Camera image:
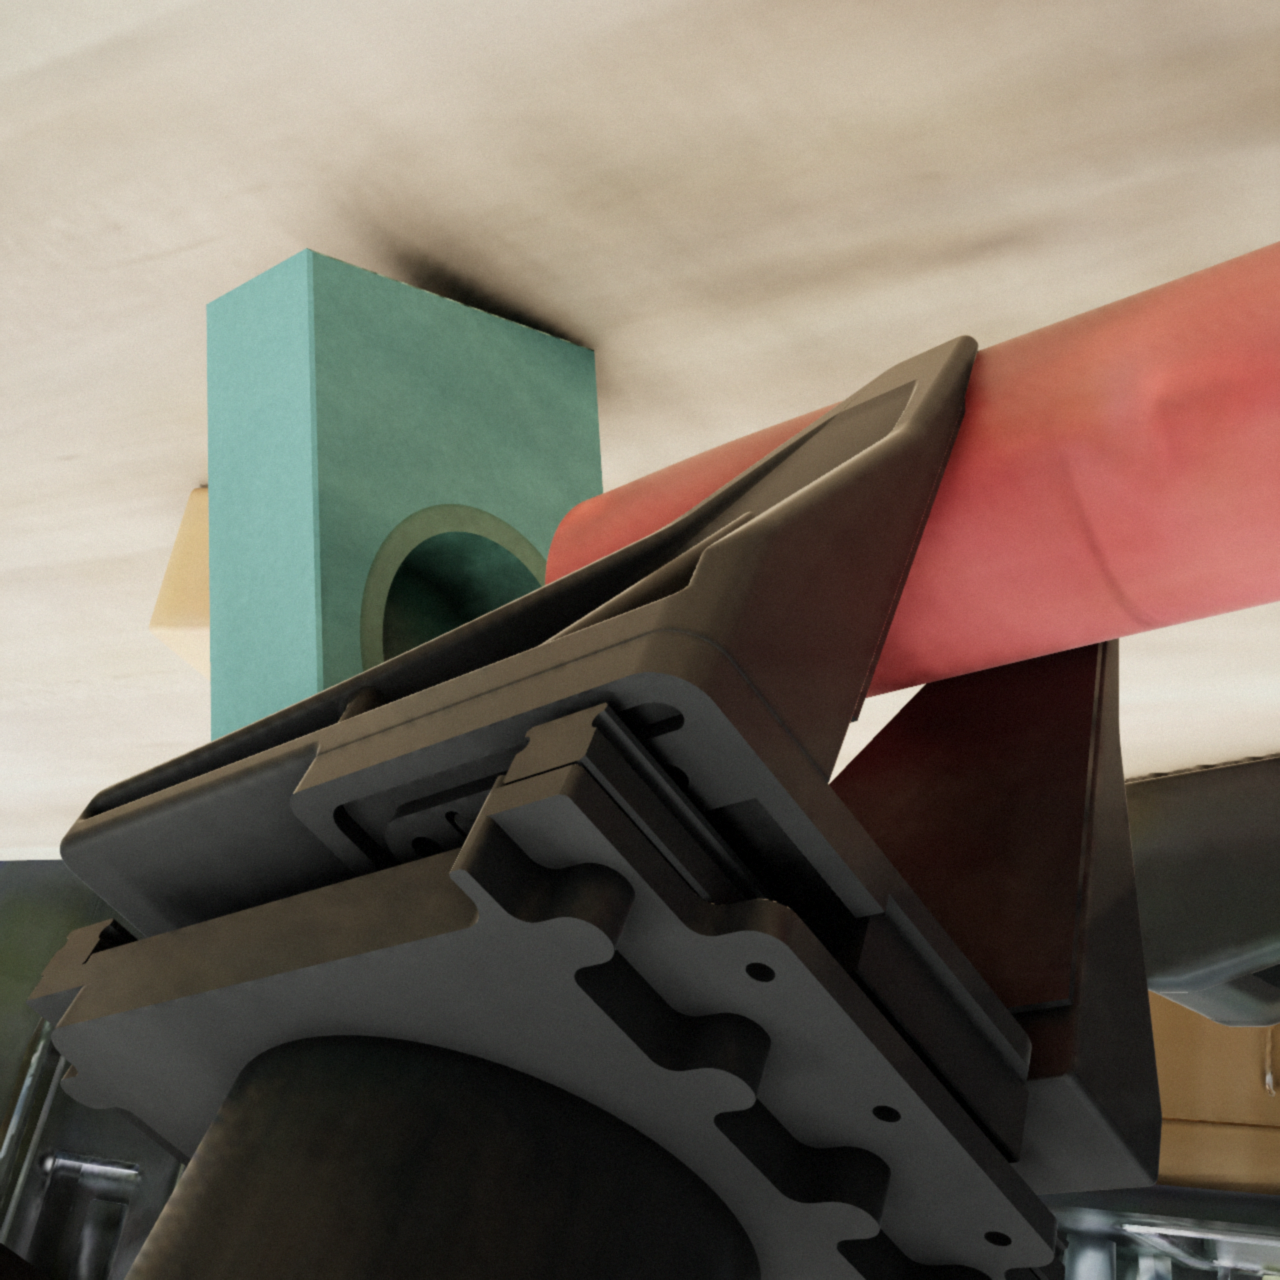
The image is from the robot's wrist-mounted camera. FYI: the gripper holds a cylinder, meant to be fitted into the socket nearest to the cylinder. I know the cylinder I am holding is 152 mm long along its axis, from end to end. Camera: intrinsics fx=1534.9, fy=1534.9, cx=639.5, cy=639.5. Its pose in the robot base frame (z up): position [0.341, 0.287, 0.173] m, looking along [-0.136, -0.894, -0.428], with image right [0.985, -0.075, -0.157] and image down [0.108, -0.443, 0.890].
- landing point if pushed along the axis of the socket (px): (473, 661)

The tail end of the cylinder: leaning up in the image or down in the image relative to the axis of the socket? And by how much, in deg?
up, 2.2°
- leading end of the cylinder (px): (626, 623)
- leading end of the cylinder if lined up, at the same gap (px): (634, 624)

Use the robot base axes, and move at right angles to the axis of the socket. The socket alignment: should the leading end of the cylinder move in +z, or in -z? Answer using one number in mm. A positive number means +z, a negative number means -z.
-0.6
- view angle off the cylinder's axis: 52.7°

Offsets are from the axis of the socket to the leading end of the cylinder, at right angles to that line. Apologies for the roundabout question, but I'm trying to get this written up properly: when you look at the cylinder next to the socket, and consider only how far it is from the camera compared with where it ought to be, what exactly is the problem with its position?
It's too close to the camera

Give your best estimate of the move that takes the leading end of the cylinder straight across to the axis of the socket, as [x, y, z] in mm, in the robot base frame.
[1.0, -1.4, -0.6]

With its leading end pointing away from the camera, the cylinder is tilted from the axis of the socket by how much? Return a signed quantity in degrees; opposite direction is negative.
-3.0

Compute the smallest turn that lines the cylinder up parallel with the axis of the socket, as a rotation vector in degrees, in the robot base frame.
[2, -3, 1]
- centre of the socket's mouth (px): (481, 662)
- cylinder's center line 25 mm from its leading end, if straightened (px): (757, 590)
